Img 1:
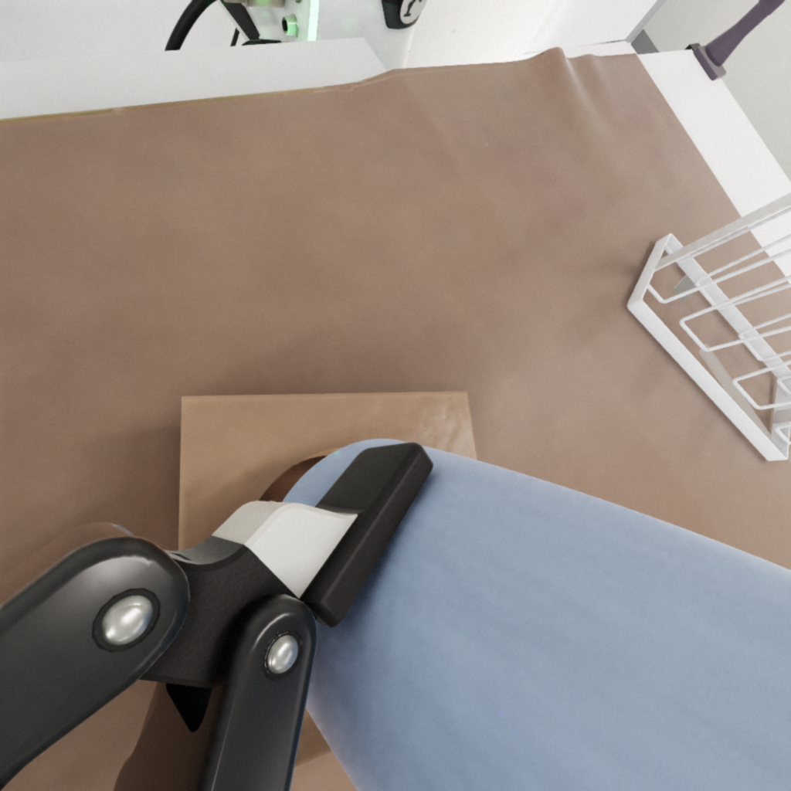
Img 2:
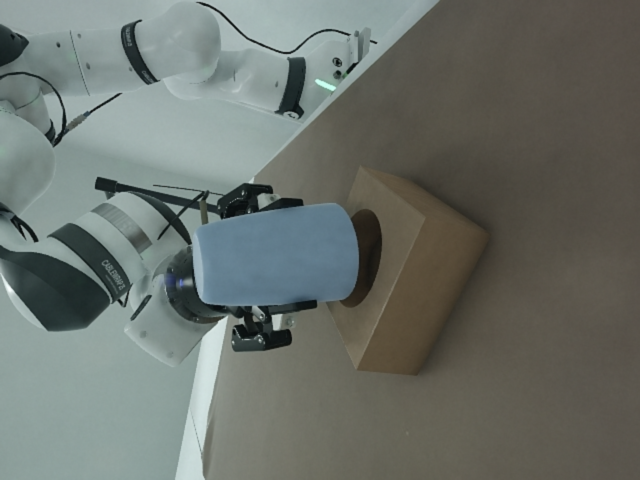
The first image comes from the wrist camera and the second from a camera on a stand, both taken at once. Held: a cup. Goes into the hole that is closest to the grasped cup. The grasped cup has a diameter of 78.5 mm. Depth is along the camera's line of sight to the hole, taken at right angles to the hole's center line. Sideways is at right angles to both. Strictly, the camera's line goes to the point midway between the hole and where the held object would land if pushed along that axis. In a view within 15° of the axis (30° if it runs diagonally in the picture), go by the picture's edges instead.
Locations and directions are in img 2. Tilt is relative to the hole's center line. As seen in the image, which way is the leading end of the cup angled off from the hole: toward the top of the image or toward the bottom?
top
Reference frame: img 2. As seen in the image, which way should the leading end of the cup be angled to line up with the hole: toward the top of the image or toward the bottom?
bottom
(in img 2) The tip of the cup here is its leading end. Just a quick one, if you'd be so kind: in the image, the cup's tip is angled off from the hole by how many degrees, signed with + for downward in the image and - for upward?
-15.6°
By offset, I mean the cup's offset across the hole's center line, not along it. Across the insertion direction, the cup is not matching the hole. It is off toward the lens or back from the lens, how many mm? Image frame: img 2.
Toward the lens, 3.8 mm.
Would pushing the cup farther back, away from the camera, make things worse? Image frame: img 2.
No
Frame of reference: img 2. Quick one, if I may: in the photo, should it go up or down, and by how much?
Down, 1.7 mm
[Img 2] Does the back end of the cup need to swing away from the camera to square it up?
Yes
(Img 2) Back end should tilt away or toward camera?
away
